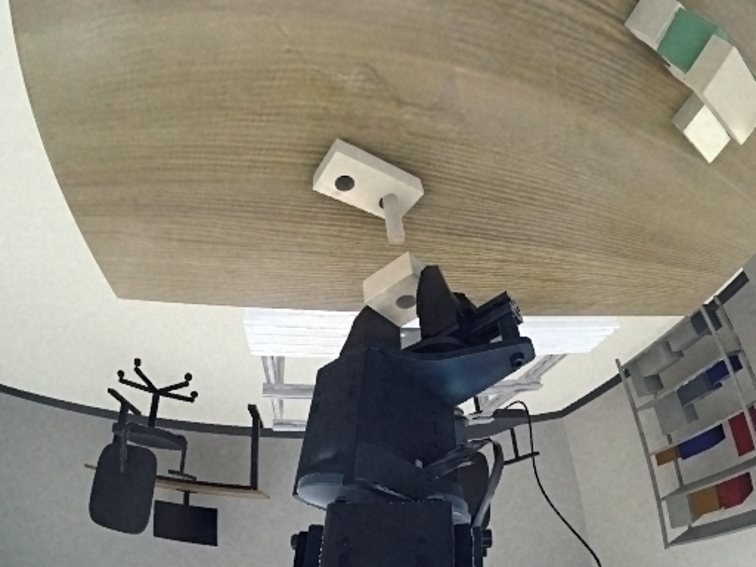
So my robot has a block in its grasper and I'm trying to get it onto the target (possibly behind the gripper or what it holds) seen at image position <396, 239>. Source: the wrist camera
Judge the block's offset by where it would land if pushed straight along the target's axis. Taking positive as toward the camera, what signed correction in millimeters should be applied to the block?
+9.4 mm
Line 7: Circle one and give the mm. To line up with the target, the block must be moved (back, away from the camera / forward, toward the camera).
Forward, toward the camera, 9.4 mm
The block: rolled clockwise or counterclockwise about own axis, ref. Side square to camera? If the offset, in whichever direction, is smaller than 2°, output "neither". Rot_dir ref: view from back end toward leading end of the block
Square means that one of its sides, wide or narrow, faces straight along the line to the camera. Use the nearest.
counterclockwise
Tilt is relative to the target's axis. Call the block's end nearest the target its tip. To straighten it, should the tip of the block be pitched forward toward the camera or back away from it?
The tip should be pitched forward toward the camera.
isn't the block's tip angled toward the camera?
no
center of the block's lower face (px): [402, 280]
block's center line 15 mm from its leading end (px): [406, 302]
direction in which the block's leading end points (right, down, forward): [-0.08, -0.72, 0.69]
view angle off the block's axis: 47°
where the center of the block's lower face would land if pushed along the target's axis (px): [397, 251]
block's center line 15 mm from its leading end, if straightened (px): [406, 304]
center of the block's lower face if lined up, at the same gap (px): [401, 269]
